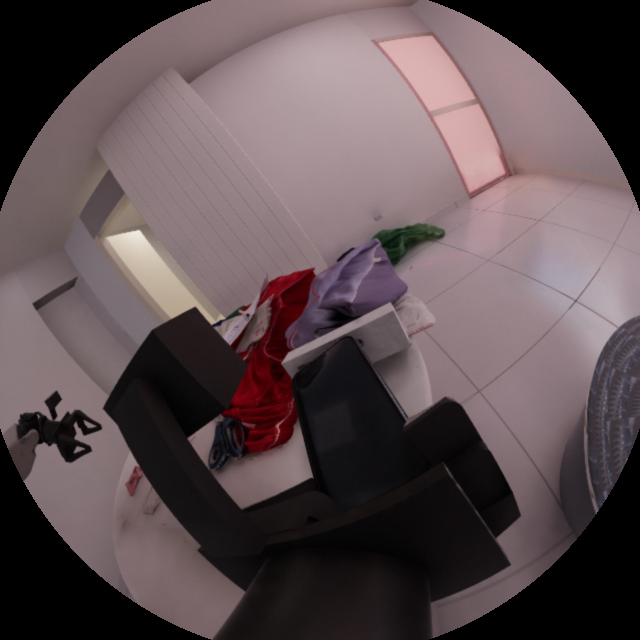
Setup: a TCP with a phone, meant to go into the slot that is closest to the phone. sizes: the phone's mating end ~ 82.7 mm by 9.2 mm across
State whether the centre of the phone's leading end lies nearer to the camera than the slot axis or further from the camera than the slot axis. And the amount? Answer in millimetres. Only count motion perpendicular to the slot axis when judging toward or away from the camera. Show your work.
Leading end at (320, 356), slot at (329, 357)
Gap along the axis ≈ 13.2 mm
Pushed straight in, it lands at (322, 350)
Its miss has a component of 4.3 px nearer to the camera
Scale that way ≈ 0.78 px/mm
Offset = 4.3 / 0.78 = 5.5 mm
Answer: 5.5 mm nearer
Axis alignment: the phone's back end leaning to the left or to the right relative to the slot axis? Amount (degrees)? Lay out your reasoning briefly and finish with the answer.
Leading end at (320, 356)
50 mm back along its center line: (334, 389)
If it were straight, that would be at (310, 384)
The difference has a component of 24.7 px to the right
At about 1.14 px/mm, that's 24.7 / 1.14 = 21.7 mm
Its back end leans asin(21.7 / 50) = 26° that way, so its leading end points to the left
Answer: 26° right
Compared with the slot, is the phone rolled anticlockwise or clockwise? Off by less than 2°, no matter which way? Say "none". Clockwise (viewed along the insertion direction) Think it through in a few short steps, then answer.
Across its leading end, its midline runs from (297, 374) to (344, 338)
Matched to the slot, that would run from (295, 372) to (346, 340)
So it's rolled about 6° anticlockwise
Answer: anticlockwise
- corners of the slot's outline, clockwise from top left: (296, 367), (360, 338), (365, 346), (301, 374)
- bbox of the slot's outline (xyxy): [296, 338, 365, 374]
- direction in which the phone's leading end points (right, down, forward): [-0.24, -0.47, 0.85]
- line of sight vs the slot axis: 31°
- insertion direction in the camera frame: [0.18, -0.34, 0.92]
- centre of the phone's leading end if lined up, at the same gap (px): (327, 363)
